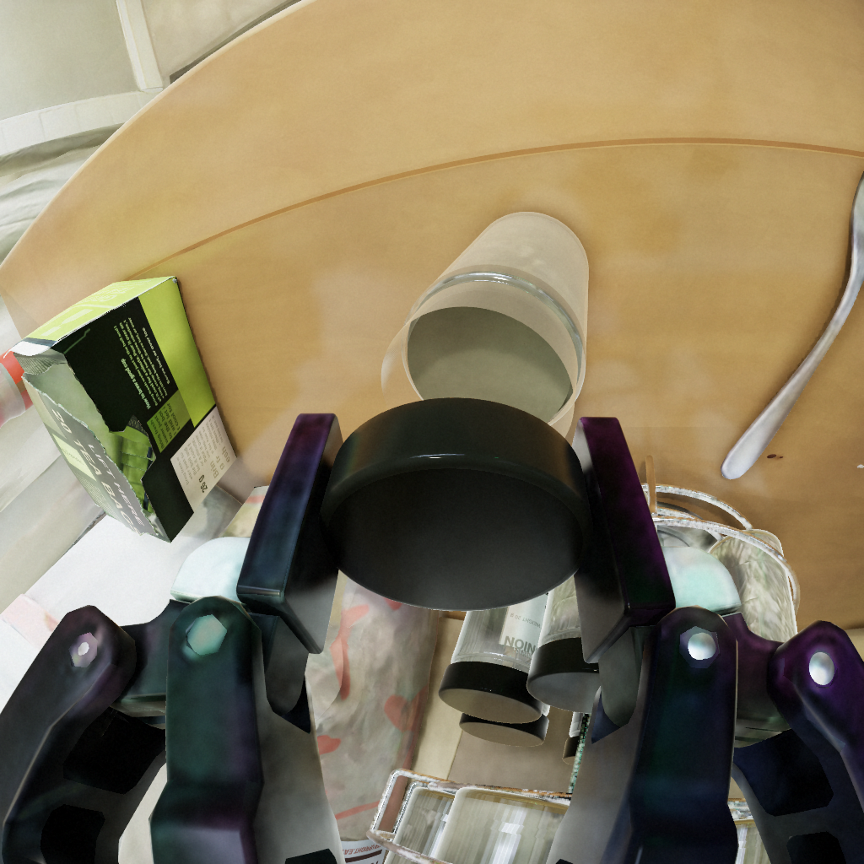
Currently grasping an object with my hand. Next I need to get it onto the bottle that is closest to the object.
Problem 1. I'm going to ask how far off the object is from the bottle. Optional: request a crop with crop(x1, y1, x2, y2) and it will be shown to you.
crop(170, 170, 680, 680)
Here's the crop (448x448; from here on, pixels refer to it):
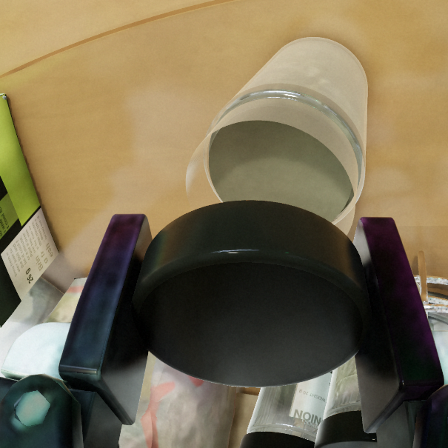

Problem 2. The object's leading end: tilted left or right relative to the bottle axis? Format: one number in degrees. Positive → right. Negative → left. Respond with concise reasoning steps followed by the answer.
Leading end at [252, 287]
10 mm back along its center line: [250, 327]
If it were straight, that would be at [237, 324]
The difference has a component of 13.2 px right
At about 5.33 px/mm, that's 13.2 / 5.33 = 2.5 mm
Its back end leans asin(2.5 / 10) = 14° that way, so its leading end points left
So: -14

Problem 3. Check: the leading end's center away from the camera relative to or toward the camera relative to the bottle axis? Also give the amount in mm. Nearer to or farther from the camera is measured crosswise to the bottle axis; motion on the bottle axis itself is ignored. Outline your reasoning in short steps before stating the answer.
Leading end at [252, 287], bottle at [278, 175]
Gap along the axis ≈ 30.1 mm
Pushed straight on, it lands at [283, 204]
Its miss has a component of 24.8 px away from the camera
Scale that way ≈ 3.23 px/mm
Offset = 24.8 / 3.23 = 7.7 mm
So: away, 7.7 mm

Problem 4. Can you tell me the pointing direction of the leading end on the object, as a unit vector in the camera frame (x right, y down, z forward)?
[0.07, -0.67, 0.74]

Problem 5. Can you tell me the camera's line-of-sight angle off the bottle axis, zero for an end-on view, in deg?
33 degrees
